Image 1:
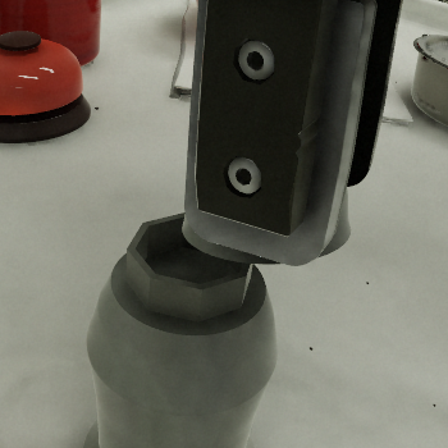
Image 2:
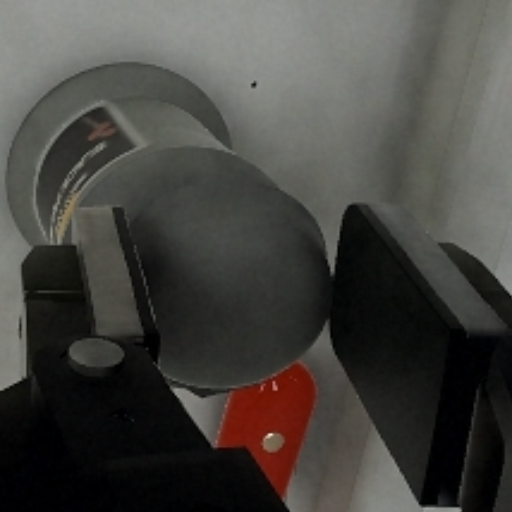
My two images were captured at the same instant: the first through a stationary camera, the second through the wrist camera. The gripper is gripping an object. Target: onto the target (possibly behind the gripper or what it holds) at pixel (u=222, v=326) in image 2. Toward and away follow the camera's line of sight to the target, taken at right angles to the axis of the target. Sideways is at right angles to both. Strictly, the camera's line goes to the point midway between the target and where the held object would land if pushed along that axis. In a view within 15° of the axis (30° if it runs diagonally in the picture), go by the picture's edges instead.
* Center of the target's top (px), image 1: (192, 247)
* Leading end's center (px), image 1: (266, 225)
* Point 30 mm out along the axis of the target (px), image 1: (207, 94)
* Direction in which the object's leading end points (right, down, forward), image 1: [0.05, 0.91, 0.42]
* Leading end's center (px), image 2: (217, 272)
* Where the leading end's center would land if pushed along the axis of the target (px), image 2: (202, 252)
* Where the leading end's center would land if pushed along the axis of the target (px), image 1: (260, 258)
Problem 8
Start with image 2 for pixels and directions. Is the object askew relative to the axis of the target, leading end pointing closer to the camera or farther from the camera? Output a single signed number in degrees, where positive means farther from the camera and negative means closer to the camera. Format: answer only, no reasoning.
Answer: -5
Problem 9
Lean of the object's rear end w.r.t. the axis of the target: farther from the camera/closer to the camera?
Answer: Farther
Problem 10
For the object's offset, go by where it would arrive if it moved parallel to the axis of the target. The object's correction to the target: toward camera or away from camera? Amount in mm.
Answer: Away from camera, 12 mm.
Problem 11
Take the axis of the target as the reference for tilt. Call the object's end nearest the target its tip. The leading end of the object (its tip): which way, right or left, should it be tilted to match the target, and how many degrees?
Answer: Left, 11°
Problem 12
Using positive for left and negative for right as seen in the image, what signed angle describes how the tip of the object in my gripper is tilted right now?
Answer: -11°
